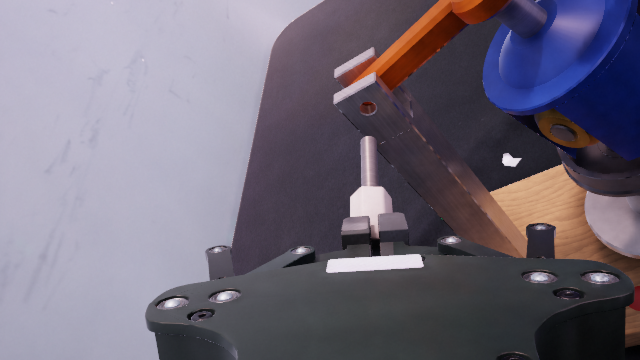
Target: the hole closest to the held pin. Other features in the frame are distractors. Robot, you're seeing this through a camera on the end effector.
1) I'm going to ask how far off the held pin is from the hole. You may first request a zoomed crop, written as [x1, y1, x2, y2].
[300, 90, 440, 230]
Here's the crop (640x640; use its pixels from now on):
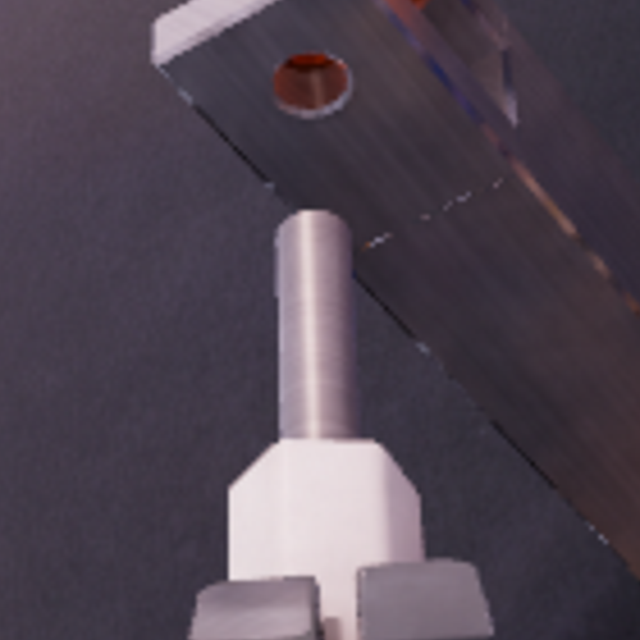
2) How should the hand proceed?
It's lined up and straight, so slide it straight in.
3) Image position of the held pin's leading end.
(313, 229)
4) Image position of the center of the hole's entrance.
(310, 83)
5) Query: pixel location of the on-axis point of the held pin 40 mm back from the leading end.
(327, 619)
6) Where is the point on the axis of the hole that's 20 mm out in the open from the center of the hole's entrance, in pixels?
(315, 246)
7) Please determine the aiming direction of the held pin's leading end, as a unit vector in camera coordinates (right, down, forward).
[0.04, -0.74, 0.67]
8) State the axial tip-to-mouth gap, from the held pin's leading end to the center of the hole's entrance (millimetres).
18.2 mm
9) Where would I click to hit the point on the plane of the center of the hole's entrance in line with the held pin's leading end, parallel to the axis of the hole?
(309, 82)
